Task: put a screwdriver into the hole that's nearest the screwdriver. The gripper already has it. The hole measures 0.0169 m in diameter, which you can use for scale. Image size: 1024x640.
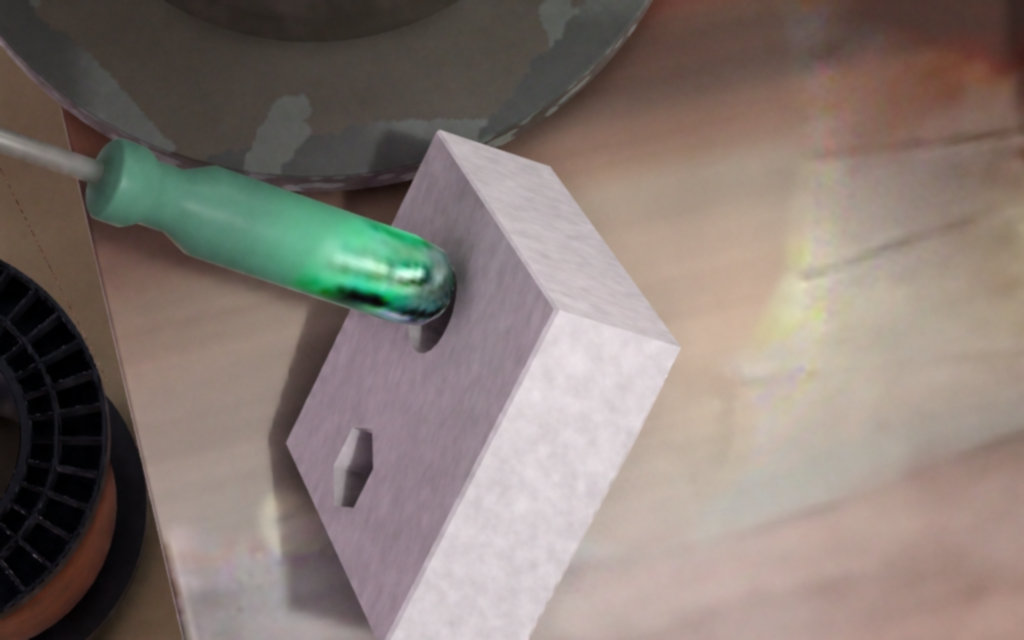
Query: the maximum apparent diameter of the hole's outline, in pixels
96 px

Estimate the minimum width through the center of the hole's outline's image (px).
41 px

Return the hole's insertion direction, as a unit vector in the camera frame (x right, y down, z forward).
[0.85, 0.26, 0.45]

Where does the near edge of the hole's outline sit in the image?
[452, 313]

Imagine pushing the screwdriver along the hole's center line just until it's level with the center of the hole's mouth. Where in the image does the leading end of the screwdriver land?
[449, 293]

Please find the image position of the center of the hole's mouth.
[432, 307]

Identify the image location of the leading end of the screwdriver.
[439, 290]

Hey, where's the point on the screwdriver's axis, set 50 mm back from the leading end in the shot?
[187, 206]

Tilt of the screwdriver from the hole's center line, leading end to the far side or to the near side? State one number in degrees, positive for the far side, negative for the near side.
3

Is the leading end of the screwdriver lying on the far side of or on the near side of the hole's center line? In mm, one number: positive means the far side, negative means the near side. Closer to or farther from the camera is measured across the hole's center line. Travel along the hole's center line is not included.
-5.3

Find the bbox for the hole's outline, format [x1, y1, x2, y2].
[408, 261, 456, 353]

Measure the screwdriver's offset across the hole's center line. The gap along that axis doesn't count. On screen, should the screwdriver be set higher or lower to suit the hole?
lower

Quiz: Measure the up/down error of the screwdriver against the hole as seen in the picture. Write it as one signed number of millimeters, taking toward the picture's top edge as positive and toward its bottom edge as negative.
+3.1 mm

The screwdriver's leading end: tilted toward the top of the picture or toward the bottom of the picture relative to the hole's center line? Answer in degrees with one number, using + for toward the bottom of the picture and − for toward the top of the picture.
1

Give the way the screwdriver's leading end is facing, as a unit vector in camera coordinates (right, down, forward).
[0.82, 0.27, 0.50]

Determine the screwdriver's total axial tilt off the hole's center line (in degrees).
3°
